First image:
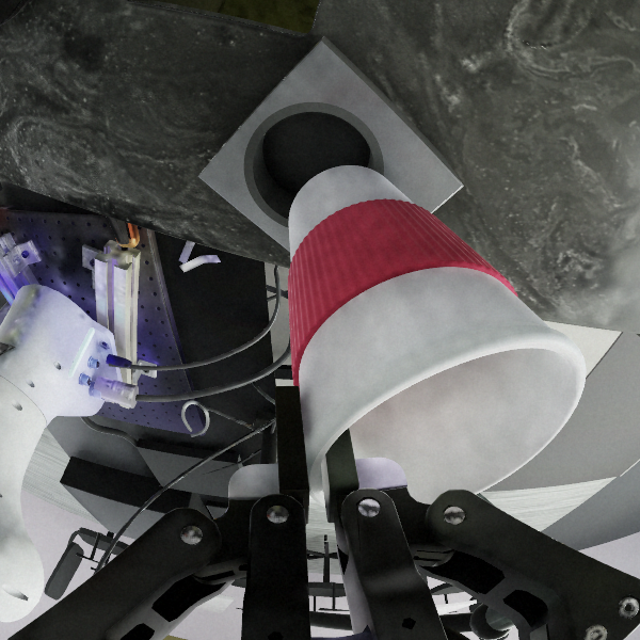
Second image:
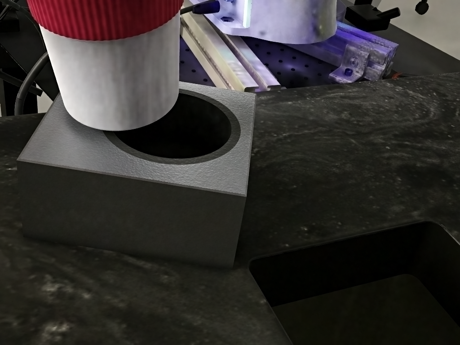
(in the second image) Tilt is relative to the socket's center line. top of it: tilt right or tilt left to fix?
right
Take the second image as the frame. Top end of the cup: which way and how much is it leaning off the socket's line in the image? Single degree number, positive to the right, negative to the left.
-7°
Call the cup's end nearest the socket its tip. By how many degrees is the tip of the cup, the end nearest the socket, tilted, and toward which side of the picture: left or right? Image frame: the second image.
7° to the right
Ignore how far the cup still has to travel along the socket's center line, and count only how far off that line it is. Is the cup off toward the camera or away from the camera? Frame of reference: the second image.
away from the camera
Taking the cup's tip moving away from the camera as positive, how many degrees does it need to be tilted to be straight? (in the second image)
-8°
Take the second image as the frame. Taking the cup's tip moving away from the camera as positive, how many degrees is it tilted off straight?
8°
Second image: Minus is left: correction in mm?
30.6 mm
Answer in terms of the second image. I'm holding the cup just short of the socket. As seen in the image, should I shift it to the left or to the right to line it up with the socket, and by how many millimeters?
To the right, 30.6 mm
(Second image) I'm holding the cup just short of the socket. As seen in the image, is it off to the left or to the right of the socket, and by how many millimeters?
To the left, 30.6 mm
